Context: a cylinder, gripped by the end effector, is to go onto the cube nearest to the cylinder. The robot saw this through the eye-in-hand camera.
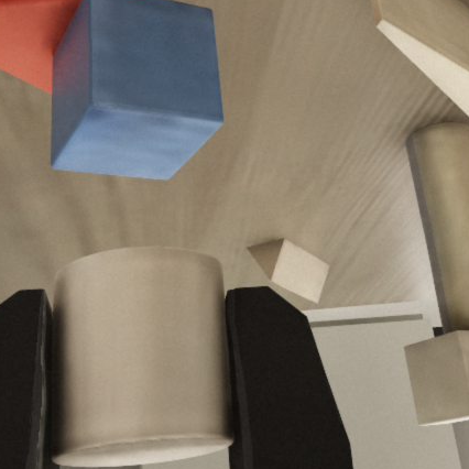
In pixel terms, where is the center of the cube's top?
(134, 148)
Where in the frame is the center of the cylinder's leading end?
(140, 276)
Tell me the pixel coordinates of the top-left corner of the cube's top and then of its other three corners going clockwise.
(90, 103), (226, 124), (169, 183), (48, 170)
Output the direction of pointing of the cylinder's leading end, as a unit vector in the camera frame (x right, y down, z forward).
[-0.11, -0.88, 0.47]
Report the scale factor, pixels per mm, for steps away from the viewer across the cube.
2.1
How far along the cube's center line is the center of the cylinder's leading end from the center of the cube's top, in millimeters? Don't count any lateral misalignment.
31.7 mm
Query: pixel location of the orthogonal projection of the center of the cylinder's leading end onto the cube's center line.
(140, 296)
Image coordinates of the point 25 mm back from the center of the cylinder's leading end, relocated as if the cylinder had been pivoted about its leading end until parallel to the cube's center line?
(146, 425)
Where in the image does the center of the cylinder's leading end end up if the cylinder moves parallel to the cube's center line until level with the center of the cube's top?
(134, 118)
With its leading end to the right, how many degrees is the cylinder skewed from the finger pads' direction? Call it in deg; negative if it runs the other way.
0
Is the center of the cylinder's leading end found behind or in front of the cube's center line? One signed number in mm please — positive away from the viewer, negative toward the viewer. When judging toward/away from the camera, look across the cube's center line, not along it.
-13.0
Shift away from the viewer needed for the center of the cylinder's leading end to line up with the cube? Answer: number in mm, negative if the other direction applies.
13.0
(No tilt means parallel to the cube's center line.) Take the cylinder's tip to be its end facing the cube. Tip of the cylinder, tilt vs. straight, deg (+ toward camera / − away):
-3°
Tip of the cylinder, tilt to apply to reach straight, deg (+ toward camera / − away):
3°
